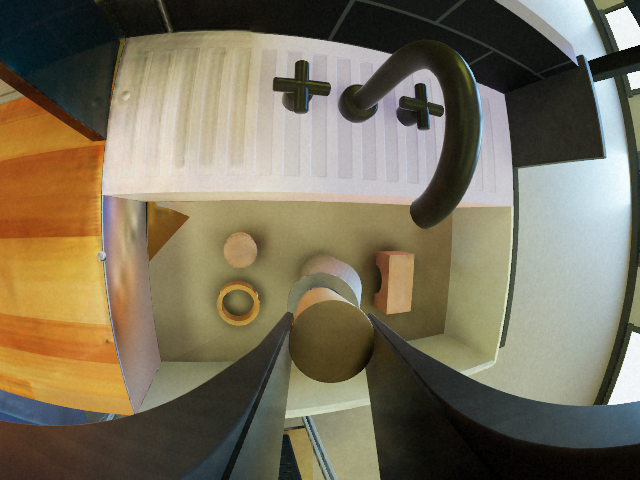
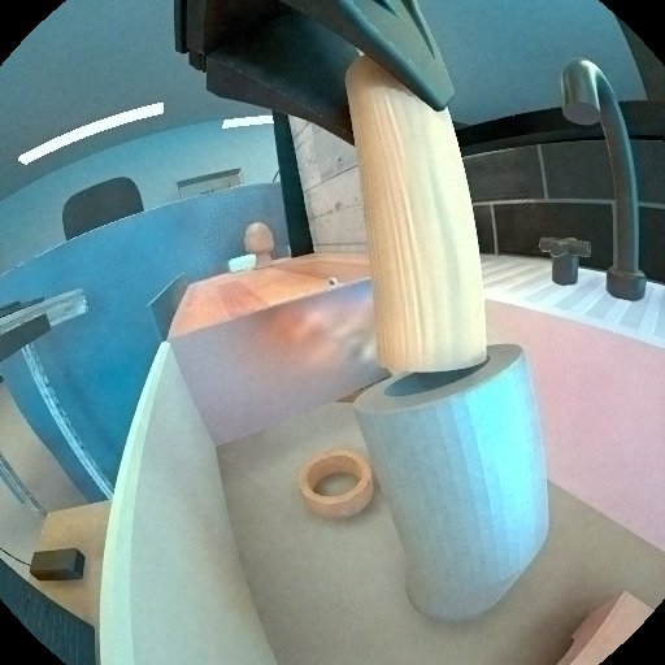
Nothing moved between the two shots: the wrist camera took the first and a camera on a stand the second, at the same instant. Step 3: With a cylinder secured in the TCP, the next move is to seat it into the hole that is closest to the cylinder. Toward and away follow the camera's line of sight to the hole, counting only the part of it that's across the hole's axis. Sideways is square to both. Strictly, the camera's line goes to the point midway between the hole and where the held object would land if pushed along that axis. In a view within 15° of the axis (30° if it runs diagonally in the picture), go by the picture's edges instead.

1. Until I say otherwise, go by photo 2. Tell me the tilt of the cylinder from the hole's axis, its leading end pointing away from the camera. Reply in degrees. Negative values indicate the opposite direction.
3
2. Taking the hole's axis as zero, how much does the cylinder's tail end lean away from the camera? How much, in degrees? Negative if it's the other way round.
-3
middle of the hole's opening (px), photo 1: (322, 308)
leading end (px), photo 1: (320, 310)
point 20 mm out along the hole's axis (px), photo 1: (317, 318)
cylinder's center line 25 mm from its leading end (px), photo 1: (322, 315)
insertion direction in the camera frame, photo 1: [0.16, -0.07, 0.98]
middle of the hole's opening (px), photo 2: (436, 373)
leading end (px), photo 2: (432, 359)
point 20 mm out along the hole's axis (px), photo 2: (412, 303)
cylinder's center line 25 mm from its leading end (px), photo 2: (425, 265)
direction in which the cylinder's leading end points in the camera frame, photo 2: [0.09, 0.99, 0.08]
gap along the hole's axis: 4 mm
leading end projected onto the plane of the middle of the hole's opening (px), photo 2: (436, 373)
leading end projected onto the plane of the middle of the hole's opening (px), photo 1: (321, 308)
